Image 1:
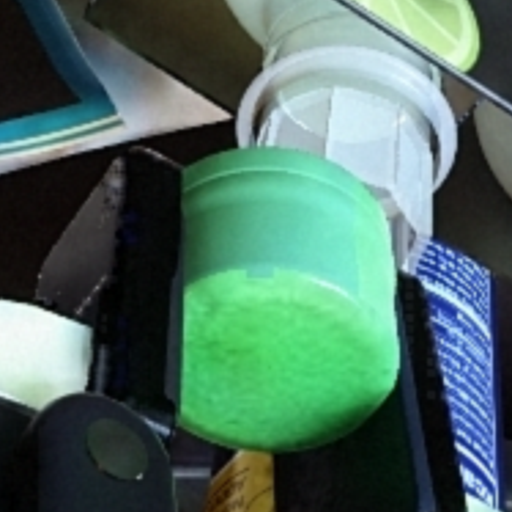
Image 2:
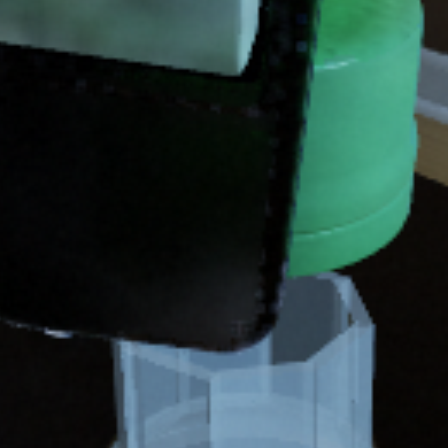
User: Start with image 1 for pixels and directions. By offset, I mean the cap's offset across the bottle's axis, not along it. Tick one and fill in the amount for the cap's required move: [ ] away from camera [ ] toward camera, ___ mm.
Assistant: Away from camera, 4 mm
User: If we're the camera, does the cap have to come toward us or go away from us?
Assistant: away from us
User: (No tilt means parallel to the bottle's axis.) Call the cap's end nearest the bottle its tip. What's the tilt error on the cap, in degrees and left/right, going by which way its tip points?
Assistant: 7° left
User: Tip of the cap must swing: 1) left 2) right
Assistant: 2
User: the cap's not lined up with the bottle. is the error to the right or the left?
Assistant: to the left
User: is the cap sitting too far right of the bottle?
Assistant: no
